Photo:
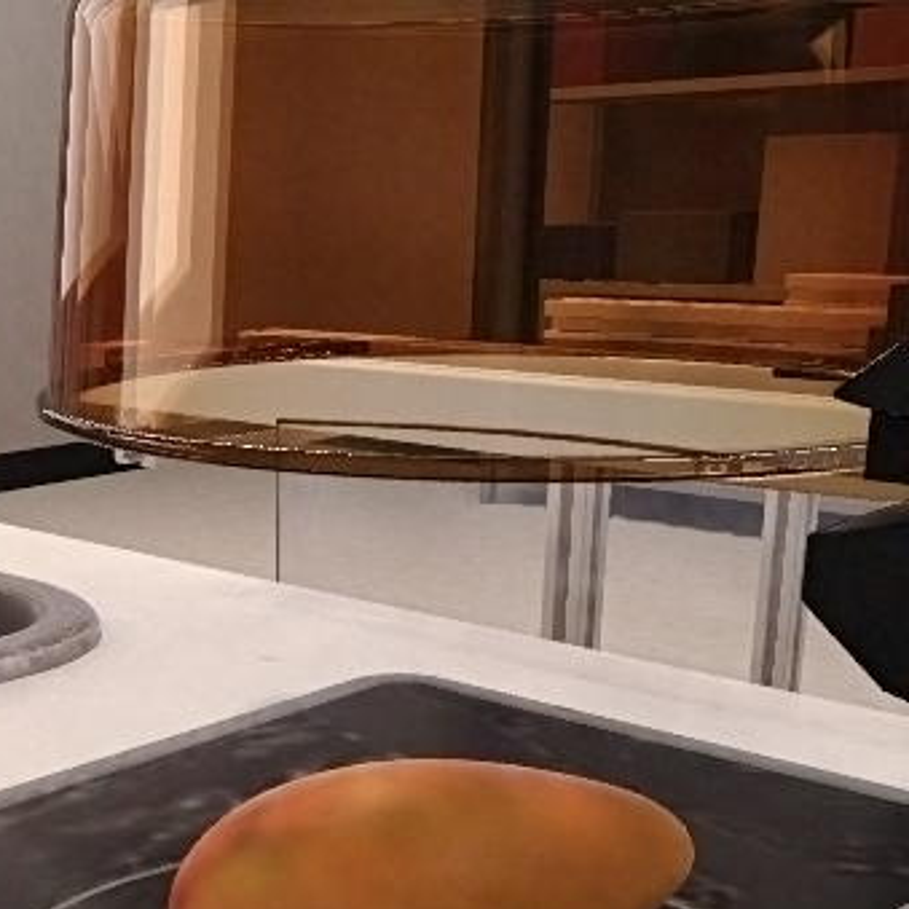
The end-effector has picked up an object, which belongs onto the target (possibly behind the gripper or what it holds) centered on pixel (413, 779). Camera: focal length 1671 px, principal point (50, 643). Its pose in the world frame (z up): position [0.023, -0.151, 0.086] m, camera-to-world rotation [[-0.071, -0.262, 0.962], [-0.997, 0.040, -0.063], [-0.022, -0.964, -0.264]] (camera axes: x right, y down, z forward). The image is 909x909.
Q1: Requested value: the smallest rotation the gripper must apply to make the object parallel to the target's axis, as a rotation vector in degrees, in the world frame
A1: [0, 0, 0]
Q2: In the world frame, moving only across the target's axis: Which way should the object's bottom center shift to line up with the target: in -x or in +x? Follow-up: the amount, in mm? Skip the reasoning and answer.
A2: -x, 3 mm
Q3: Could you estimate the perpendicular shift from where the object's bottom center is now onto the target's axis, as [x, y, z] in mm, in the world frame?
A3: [-3.5, 6.9, 0.0]
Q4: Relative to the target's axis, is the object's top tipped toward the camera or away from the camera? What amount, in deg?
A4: Toward, 1 degree
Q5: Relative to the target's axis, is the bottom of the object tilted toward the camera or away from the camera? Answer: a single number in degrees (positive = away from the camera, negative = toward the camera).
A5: 1
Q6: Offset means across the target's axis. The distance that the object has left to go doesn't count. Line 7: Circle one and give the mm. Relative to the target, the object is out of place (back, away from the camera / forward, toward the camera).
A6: Back, away from the camera, 5 mm
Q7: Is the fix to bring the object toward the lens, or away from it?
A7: Toward the lens, 5 mm.
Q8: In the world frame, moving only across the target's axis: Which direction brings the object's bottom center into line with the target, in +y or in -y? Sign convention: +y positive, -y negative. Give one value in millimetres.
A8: 7
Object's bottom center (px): (489, 402)
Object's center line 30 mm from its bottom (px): (504, 64)
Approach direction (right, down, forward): [0.02, 0.96, 0.26]
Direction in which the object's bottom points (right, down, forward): [0.03, 0.96, 0.27]
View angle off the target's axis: 70 degrees
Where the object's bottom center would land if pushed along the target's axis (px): (471, 764)
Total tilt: 1 degree
